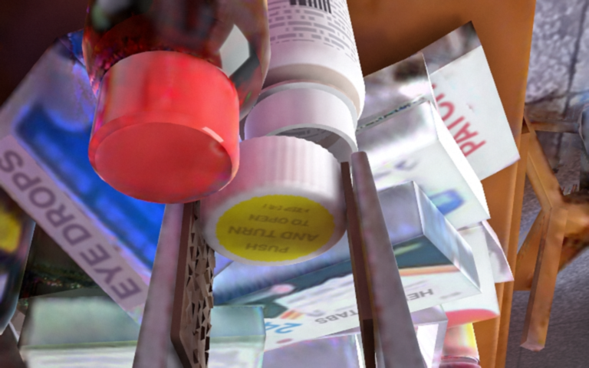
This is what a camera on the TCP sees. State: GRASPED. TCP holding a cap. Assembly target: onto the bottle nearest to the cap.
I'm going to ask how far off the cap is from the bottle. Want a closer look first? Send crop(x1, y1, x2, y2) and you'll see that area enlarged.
crop(110, 0, 410, 300)
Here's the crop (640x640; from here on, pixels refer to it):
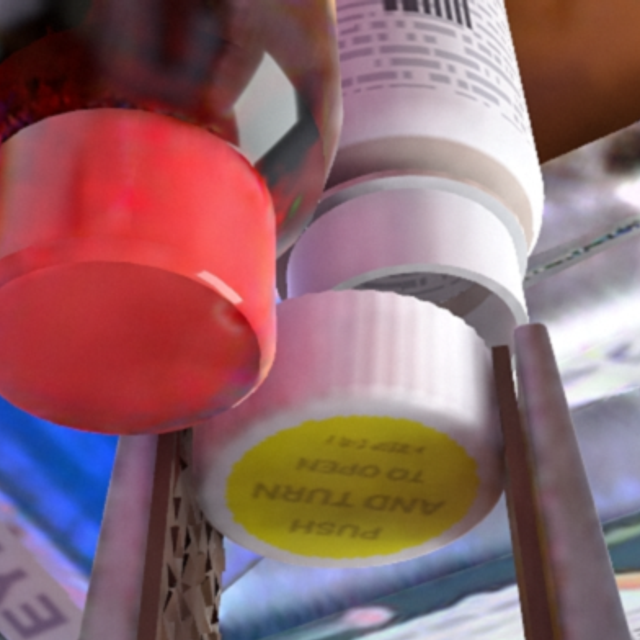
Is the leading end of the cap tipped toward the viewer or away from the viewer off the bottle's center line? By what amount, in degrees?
0 degrees
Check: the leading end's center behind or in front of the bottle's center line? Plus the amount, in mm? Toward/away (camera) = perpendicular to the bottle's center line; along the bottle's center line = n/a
2 mm in front
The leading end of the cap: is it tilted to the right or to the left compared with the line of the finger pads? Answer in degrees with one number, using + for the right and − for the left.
-1
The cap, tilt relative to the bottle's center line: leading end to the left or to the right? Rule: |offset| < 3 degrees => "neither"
neither
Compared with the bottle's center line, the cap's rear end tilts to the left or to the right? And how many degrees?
1 degree left
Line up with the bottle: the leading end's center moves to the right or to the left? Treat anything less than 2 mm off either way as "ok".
right
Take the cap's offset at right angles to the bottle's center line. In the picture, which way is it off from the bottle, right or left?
left
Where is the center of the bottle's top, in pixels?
(410, 346)
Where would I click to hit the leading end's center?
(346, 391)
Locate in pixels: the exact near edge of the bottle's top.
(405, 263)
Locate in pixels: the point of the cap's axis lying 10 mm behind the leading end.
(350, 457)
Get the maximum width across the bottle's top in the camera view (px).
239
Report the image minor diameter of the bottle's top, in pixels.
152
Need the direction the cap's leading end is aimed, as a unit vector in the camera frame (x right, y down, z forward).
[-0.07, -0.79, 0.62]
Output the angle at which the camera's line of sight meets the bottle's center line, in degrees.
51
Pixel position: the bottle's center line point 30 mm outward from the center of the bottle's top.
(434, 546)
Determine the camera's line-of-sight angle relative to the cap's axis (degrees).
52
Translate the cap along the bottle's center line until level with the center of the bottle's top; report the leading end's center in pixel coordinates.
(342, 342)
